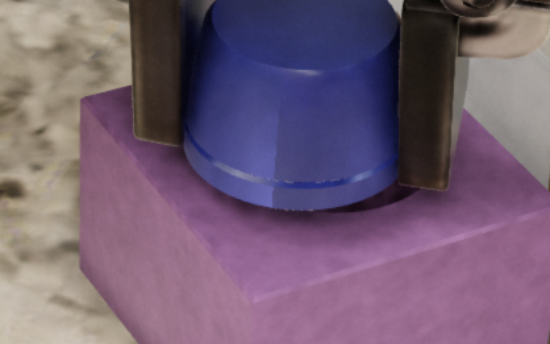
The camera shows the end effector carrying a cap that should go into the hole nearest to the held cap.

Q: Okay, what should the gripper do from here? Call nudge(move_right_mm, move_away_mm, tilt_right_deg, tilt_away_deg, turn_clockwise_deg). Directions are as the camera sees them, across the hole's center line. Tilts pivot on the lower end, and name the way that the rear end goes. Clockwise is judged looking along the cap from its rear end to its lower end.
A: nudge(4.4, 11.8, 0, 1, 0)
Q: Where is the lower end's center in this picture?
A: [296, 148]
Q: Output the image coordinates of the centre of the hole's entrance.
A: [327, 146]
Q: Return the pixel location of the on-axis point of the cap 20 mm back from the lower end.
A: [303, 28]
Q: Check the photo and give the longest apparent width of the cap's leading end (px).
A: 227 px
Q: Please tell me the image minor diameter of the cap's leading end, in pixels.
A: 131 px
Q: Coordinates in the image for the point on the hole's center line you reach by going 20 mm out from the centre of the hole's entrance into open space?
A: [335, 29]
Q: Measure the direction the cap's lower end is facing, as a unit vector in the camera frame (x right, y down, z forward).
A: [-0.07, 0.79, 0.61]
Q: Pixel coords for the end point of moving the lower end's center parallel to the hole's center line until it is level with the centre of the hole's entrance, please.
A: [294, 192]
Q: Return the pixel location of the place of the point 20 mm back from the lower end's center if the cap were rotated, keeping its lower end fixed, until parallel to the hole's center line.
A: [304, 27]
